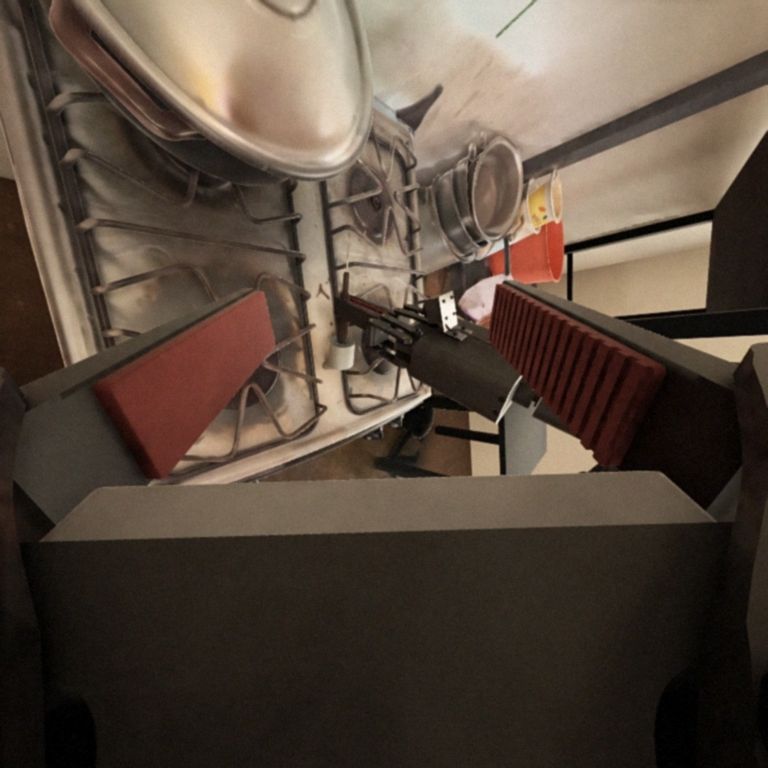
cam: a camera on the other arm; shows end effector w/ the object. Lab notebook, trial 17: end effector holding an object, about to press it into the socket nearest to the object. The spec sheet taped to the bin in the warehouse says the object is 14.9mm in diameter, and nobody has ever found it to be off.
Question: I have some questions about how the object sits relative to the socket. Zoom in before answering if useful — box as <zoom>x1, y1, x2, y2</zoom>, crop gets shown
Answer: <zoom>290, 280, 390, 380</zoom>
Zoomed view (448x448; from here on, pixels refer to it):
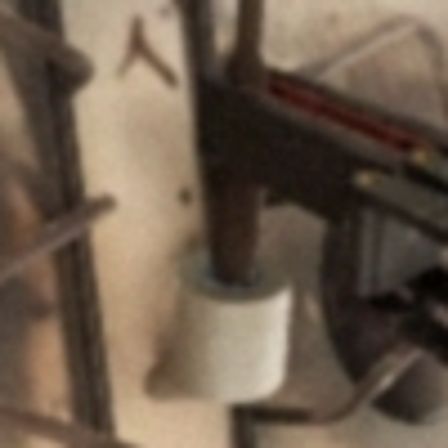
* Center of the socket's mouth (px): (233, 274)
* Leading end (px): (232, 277)
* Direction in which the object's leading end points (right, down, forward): [-0.15, 0.78, 0.61]
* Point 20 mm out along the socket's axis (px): (236, 215)
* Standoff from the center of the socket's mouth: 0.3 mm
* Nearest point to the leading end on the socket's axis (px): (233, 273)
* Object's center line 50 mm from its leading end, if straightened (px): (241, 124)
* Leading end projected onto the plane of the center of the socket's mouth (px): (232, 278)
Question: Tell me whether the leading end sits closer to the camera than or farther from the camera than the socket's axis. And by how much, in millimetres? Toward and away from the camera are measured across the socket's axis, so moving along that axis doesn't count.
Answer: Can't tell exactly from this view: somewhere between 6.0 mm closer and 6.0 mm farther. I'd look again from closer, or from another side.
